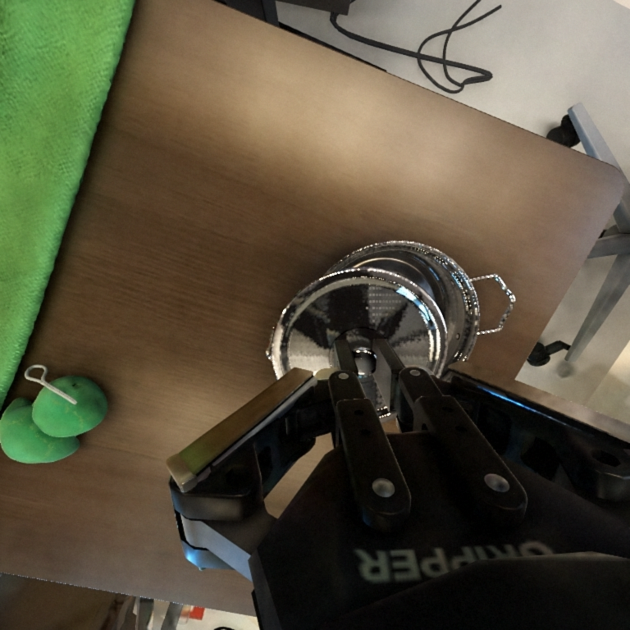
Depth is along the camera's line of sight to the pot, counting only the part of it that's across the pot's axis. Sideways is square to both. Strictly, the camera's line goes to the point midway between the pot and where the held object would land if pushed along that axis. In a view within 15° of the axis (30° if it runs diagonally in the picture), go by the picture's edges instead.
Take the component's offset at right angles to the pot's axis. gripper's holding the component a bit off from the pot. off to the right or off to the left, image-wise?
to the left
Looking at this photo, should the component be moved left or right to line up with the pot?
It should be moved right.
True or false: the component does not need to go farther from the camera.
True
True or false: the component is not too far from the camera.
False
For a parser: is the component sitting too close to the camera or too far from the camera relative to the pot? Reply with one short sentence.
It is too far from the camera.
